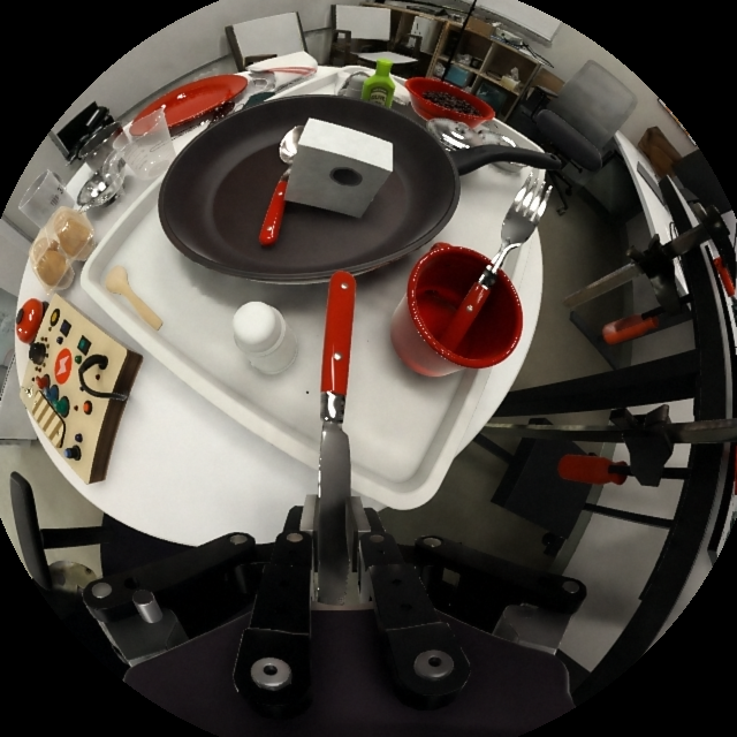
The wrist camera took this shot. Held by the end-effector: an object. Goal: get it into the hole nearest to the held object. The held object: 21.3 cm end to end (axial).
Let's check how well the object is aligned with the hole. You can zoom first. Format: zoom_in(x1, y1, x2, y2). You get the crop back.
zoom_in(210, 150, 470, 410)
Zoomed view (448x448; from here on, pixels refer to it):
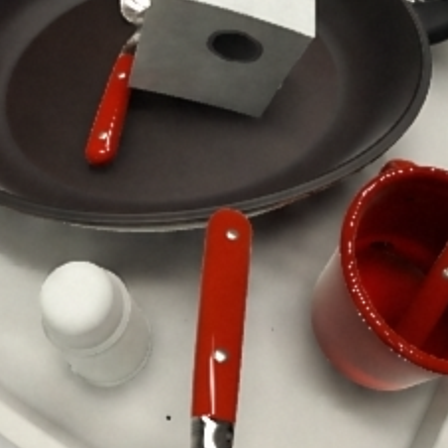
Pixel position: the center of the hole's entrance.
(234, 46)
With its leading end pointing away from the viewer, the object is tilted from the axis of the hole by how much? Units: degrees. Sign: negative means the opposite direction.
+15
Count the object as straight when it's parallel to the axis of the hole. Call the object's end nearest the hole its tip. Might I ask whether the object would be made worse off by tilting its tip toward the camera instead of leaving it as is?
No
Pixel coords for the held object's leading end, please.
(231, 213)
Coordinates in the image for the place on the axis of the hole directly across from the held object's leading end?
(210, 213)
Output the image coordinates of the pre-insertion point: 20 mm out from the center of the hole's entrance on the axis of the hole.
(230, 71)
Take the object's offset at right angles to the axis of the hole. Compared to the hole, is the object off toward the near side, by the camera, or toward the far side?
Toward the near side, 2 mm.
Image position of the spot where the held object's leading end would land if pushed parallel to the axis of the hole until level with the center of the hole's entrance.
(251, 45)
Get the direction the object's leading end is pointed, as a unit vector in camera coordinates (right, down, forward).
[0.01, -0.90, 0.44]
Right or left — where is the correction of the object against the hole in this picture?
Left
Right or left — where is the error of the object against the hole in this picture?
Right
